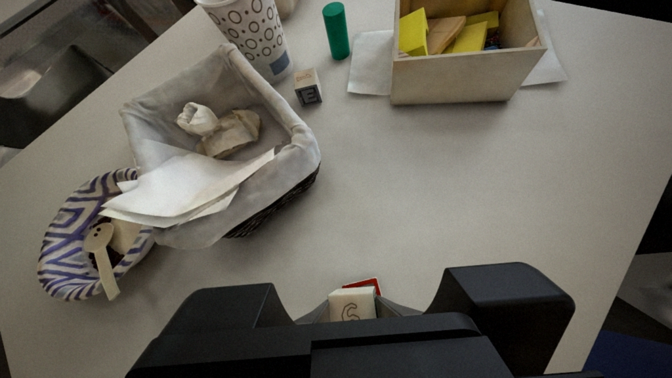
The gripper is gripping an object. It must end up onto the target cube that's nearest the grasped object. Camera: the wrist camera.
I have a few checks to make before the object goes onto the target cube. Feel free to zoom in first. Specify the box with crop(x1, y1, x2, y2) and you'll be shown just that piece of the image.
crop(290, 258, 410, 378)
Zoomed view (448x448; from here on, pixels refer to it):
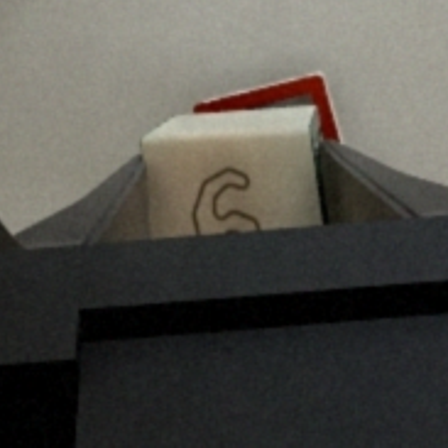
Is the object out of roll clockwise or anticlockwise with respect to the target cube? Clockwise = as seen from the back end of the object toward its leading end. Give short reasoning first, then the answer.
Across its leading end, its midline runs from (182, 193) to (329, 184)
Matched to the target cube, that would run from (184, 205) to (327, 172)
So it's rolled about 8° clockwise
Final answer: clockwise
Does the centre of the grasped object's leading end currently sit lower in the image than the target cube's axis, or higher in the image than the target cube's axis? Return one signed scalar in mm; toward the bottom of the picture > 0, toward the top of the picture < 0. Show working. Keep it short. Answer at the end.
Leading end at (254, 188), target cube at (274, 162)
Gap along the axis ≈ 8.0 mm
Pushed straight on, it lands at (258, 183)
Its miss has a component of 20.9 px toward the bottom of the picture
Scale that way ≈ 5.3 px/mm
Offset = 20.9 / 5.3 = 3.9 mm
Final answer: 3.9
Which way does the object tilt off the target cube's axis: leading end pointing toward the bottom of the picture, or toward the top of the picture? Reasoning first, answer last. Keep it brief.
Leading end at (254, 188)
30 mm back along its center line: (233, 228)
If it were straight, that would be at (238, 214)
The difference has a component of 14.4 px toward the bottom of the picture
At about 6.82 px/mm, that's 14.4 / 6.82 = 2.1 mm
Its back end leans asin(2.1 / 30) = 4° that way, so its leading end points toward the top of the picture
Final answer: up
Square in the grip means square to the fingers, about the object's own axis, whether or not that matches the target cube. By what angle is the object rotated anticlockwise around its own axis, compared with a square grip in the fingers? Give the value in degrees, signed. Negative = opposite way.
1
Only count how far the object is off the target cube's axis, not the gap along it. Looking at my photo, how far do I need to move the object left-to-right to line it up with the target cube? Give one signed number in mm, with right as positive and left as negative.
+3.6 mm
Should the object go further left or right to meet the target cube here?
right
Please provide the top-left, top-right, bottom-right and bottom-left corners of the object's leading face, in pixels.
(175, 114), (318, 103), (341, 270), (189, 276)
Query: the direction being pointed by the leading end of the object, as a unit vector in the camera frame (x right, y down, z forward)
[0.21, 0.29, 0.93]
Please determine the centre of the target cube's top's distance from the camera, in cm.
19.4 cm
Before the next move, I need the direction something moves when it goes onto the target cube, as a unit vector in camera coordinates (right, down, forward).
[0.18, 0.36, 0.91]
